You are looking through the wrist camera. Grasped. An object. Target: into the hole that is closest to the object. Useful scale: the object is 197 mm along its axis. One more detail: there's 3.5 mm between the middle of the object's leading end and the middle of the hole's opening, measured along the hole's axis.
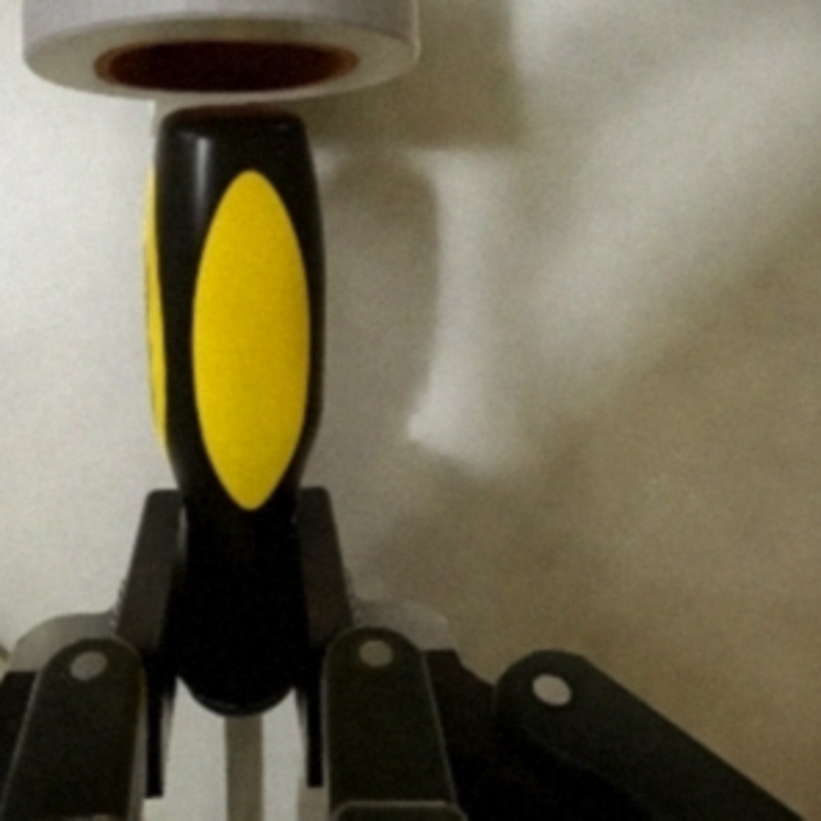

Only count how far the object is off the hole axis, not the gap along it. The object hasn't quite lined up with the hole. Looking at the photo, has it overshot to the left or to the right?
It has overshot to the right.
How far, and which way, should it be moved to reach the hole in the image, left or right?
1 mm left
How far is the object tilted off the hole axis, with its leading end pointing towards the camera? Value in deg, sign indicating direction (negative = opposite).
15
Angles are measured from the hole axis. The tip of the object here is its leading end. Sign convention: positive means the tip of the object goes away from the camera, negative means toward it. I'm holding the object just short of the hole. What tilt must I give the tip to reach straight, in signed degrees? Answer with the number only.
15
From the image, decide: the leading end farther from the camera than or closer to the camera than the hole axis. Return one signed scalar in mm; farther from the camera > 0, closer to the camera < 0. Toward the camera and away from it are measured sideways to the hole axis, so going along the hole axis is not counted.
8
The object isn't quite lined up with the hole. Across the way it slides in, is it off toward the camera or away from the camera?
away
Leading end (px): (232, 105)
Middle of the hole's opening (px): (226, 70)
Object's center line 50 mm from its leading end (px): (238, 419)
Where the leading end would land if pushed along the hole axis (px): (231, 82)
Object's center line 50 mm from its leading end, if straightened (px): (241, 455)
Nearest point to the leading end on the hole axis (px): (227, 95)
